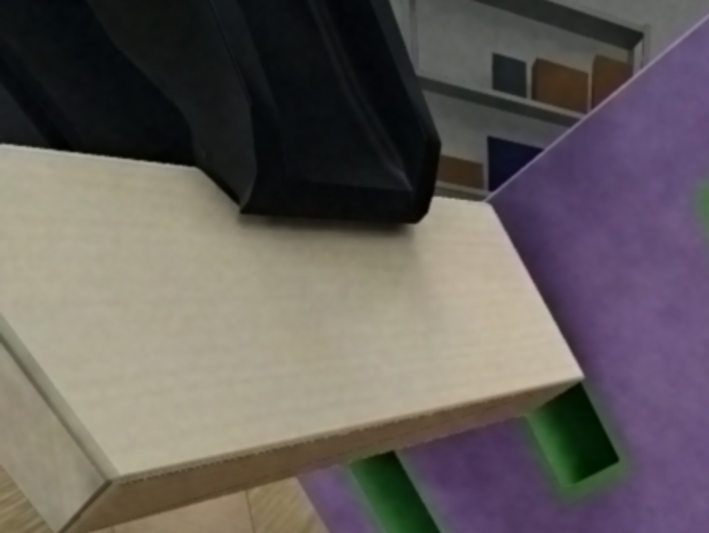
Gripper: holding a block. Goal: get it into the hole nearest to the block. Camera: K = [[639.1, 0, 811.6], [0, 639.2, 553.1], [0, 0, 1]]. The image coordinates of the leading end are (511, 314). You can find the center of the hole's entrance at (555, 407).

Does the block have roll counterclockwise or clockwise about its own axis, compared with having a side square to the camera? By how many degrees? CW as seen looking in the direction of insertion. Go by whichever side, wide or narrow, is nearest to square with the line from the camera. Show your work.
Across its leading end, its midline runs from (462, 226) to (557, 396)
Square to the camera, that would run from (487, 214) to (532, 403)
So it's rolled about 23° counterclockwise
Answer: Counterclockwise, 23 degrees
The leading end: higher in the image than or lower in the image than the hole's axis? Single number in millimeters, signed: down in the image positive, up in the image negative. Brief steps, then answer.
Leading end at (511, 314), hole at (555, 407)
Gap along the axis ≈ 17.4 mm
Pushed straight in, it lands at (579, 315)
Its miss has a component of 90.0 px up in the image
Scale that way ≈ 5.45 px/mm
Offset = 90.0 / 5.45 = 16.5 mm
Answer: -16.5
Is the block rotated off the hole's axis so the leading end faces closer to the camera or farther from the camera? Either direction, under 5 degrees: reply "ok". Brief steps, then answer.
Leading end at (511, 314)
50 mm back along its center line: (128, 343)
If it were straight, that would be at (119, 308)
The difference has a component of 6.2 px farther from the camera
At about 6.34 px/mm, that's 6.2 / 6.34 = 1.0 mm
Its rear end leans asin(1.0 / 50) = 1° that way, so its leading end points closer to the camera
Answer: ok
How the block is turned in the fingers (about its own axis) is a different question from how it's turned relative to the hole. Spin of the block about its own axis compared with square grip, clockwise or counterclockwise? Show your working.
Across its leading end, its midline runs from (462, 226) to (557, 396)
Square in the fingers, that would run from (460, 228) to (559, 394)
So it's rolled about 2° clockwise
Answer: Clockwise
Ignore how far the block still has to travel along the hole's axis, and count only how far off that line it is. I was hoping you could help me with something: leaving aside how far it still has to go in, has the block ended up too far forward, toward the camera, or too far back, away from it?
forward
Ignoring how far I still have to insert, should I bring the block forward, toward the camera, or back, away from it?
I should bring it back.
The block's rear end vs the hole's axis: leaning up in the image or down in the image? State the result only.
Down
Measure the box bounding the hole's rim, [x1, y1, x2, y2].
[492, 316, 620, 489]
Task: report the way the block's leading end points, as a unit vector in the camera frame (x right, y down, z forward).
[0.33, -0.38, 0.86]
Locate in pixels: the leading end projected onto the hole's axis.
(489, 418)
